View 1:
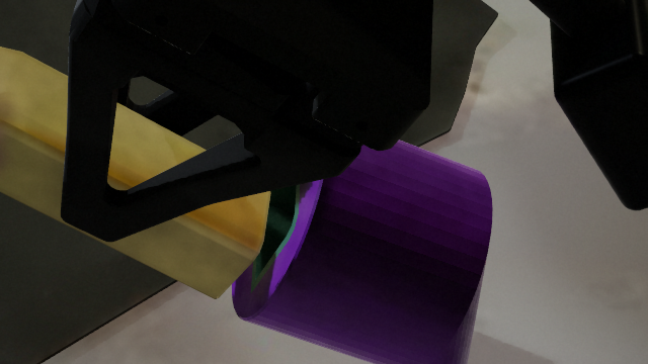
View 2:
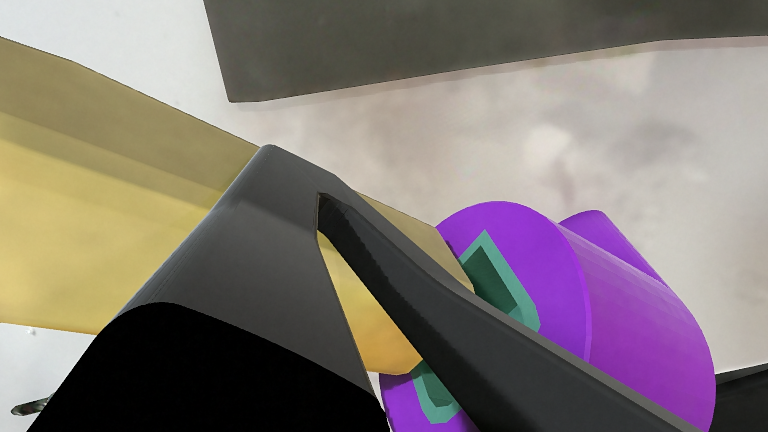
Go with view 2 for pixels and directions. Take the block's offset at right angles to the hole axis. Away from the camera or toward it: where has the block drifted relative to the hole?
Away from it
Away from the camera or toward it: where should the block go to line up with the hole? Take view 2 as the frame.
Toward it
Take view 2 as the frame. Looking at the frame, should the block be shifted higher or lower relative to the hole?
Lower
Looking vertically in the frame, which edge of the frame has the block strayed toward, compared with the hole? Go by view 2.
The top edge
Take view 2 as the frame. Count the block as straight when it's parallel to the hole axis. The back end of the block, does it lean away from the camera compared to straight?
No
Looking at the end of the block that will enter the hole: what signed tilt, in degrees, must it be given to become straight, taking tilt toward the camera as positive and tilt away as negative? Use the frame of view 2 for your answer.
8°
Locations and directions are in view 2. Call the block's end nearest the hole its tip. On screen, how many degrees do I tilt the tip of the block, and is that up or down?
2°, down
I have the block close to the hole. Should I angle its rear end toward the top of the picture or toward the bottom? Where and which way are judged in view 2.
Top
